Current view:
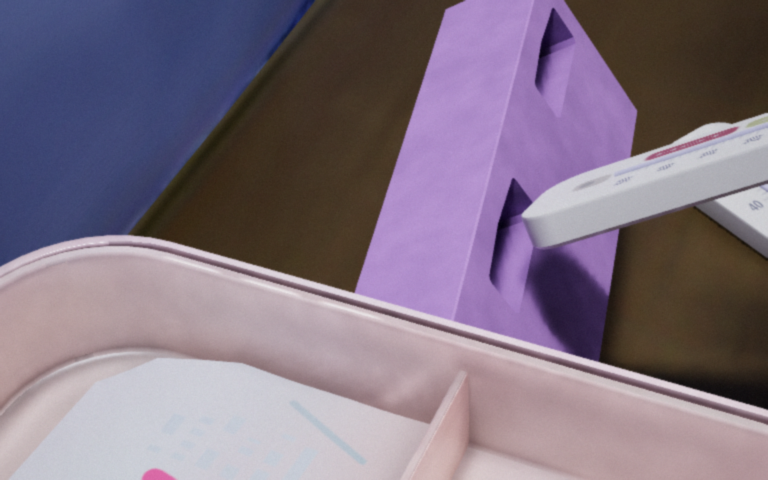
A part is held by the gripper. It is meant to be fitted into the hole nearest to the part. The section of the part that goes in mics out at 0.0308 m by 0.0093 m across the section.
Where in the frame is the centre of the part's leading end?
(537, 219)

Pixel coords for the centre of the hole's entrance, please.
(514, 242)

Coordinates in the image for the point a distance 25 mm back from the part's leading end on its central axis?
(634, 188)

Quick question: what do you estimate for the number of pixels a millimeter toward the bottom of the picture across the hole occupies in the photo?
4.3

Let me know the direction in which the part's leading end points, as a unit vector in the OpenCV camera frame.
[-0.82, 0.27, 0.51]

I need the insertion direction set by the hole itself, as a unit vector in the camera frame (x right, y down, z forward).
[-0.80, 0.29, 0.52]

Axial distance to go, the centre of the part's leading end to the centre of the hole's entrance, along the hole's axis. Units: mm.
8.2 mm

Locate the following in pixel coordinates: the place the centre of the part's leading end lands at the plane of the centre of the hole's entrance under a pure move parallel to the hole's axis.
(507, 229)

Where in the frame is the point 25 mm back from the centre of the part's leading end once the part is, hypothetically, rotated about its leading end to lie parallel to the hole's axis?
(633, 186)

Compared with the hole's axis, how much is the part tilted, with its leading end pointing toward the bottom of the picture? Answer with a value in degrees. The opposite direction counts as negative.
-1

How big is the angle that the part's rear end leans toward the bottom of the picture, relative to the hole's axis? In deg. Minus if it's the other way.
1

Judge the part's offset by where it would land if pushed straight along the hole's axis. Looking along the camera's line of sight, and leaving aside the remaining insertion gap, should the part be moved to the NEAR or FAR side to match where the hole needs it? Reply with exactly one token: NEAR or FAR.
FAR

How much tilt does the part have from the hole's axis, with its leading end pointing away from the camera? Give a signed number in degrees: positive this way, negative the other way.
-1

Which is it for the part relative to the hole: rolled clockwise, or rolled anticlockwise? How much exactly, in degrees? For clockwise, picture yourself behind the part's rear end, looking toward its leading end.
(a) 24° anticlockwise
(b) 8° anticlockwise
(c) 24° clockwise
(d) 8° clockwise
c

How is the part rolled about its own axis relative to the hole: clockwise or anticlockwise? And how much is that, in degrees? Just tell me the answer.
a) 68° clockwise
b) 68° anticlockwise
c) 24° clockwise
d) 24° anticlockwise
c

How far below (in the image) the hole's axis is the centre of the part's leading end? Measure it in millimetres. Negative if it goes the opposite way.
-3.3
